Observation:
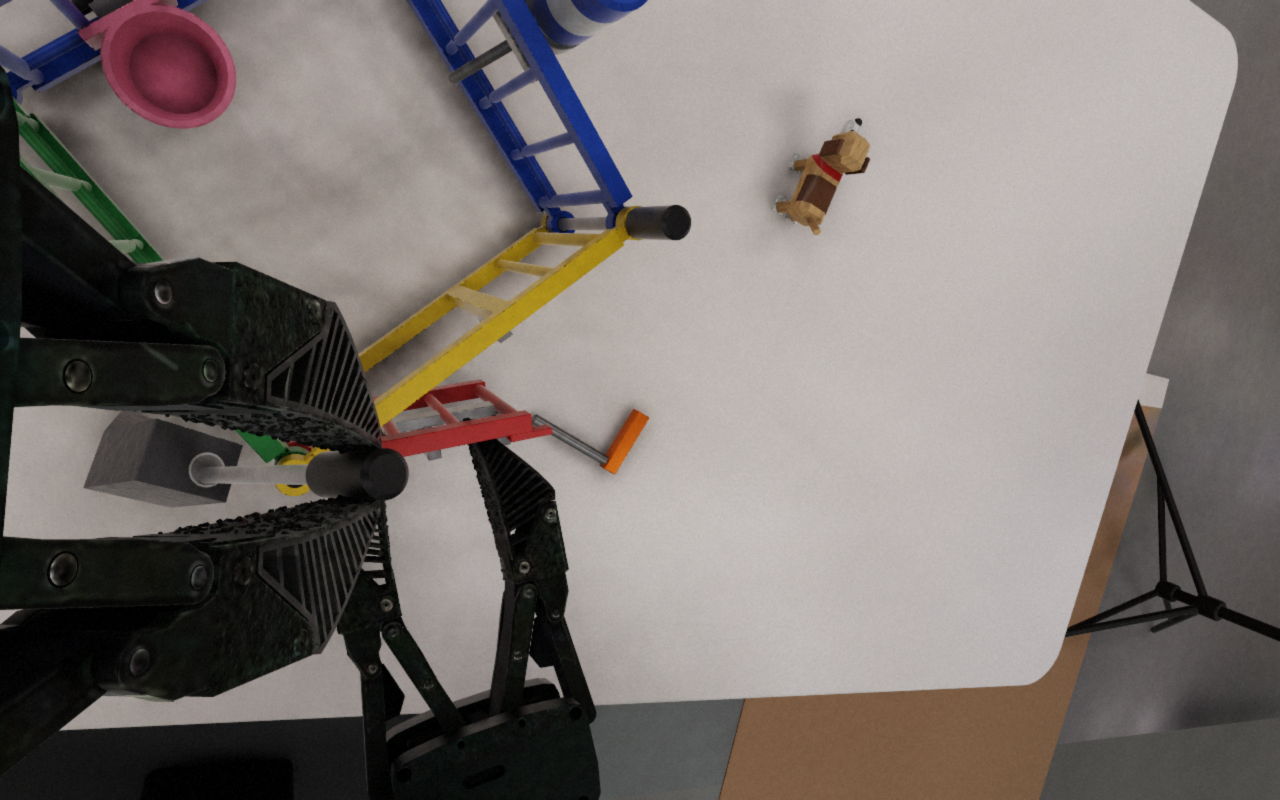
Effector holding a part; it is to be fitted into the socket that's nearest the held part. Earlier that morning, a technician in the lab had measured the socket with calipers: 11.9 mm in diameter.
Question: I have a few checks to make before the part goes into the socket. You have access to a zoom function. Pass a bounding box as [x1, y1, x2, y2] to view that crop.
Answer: [150, 430, 270, 550]
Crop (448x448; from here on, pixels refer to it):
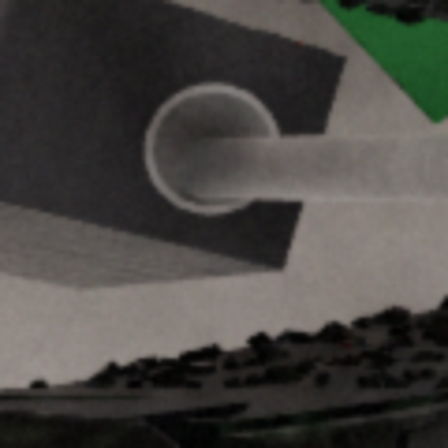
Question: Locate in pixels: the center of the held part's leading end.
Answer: [191, 168]
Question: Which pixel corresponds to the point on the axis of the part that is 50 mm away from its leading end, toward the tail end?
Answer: [369, 167]
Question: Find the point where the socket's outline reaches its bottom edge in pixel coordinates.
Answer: [221, 205]
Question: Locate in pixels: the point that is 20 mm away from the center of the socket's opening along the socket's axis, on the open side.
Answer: [314, 134]
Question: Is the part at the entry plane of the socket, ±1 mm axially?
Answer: yes
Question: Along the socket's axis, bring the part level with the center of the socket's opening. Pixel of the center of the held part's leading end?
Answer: [186, 169]
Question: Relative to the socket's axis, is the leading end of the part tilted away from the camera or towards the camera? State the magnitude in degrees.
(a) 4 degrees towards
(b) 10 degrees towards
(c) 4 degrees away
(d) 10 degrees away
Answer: d
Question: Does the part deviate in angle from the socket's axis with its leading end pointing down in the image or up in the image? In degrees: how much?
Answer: up, 2 degrees
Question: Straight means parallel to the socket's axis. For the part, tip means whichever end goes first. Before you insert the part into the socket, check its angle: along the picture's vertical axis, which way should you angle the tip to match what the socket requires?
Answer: Down
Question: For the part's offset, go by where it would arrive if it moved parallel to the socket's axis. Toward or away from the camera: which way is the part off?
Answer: Toward the camera
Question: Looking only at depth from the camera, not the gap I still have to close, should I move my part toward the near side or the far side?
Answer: Toward the far side.
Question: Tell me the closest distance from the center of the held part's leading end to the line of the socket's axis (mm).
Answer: 3.4 mm
